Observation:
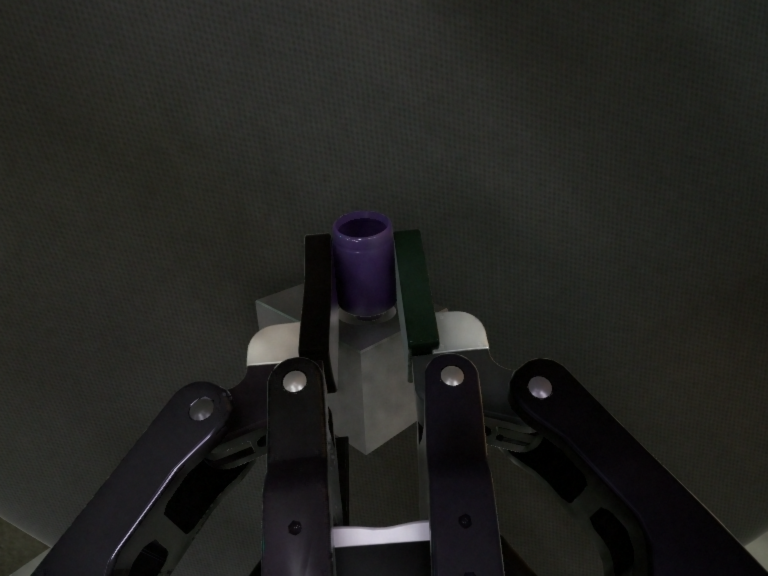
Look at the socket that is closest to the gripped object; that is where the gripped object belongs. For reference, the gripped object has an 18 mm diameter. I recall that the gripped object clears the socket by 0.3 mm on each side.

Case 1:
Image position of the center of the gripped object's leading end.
[368, 311]
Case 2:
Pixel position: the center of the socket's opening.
[366, 311]
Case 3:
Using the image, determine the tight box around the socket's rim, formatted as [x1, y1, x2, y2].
[336, 299, 396, 325]
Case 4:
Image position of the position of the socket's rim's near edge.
[366, 325]
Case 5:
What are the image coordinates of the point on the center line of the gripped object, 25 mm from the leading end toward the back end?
[363, 239]
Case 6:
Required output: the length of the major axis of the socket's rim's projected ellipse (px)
60 px
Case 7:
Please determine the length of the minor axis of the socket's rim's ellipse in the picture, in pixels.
25 px
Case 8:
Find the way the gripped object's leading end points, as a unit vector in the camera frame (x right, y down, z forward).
[0.04, 0.80, 0.59]
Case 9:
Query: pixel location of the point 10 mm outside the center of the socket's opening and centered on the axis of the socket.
[364, 282]
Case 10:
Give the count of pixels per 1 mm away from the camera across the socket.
1.4
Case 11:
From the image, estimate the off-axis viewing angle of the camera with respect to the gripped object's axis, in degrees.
51°
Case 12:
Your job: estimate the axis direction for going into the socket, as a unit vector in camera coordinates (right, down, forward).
[0.03, 0.92, 0.38]
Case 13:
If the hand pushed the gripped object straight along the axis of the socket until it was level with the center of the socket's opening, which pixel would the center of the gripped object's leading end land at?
[369, 322]
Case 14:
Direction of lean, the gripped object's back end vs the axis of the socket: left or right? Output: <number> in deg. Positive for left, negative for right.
+1
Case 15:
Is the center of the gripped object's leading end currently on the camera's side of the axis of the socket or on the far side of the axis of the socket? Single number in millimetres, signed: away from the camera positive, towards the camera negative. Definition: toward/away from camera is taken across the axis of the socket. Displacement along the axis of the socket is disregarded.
-7.5
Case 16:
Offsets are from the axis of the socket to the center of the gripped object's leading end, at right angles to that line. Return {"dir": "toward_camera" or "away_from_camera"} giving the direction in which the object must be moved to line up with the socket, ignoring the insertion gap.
{"dir": "away_from_camera"}
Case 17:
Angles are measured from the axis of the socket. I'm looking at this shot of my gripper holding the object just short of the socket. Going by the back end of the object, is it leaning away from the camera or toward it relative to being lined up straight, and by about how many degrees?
Toward the camera, 14°
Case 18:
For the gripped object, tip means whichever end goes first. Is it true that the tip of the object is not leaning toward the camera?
Yes
